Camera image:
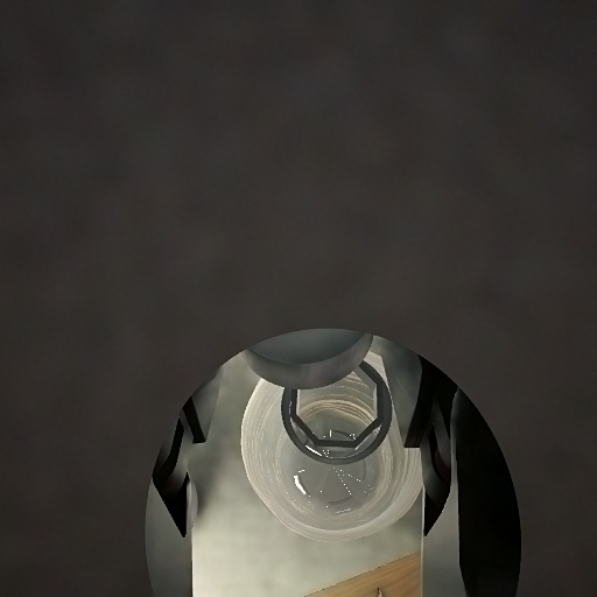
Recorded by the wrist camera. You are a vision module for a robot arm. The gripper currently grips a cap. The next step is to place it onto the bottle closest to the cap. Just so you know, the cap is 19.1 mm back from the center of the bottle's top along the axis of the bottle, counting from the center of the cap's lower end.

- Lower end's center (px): [304, 324]
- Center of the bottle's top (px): [336, 399]
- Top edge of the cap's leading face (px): [304, 268]
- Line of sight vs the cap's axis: 30°
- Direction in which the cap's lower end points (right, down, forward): [0.07, 0.55, 0.84]
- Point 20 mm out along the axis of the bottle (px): [338, 376]
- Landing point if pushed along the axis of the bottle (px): [308, 353]

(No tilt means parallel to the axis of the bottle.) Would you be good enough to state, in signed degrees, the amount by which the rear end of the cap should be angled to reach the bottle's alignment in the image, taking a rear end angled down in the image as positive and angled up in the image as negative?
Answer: +8°

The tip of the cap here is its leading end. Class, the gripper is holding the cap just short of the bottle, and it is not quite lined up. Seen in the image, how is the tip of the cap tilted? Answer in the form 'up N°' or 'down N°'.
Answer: down 8°

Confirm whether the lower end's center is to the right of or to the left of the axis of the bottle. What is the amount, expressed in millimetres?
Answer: Left, 6.4 mm

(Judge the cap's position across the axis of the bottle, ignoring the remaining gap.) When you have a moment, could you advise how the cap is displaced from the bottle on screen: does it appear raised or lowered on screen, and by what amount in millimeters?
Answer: Raised, 10.9 mm

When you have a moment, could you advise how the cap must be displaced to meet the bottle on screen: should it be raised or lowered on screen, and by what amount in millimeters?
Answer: Lowered, 10.9 mm

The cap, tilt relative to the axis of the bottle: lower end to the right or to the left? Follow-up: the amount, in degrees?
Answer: 0°
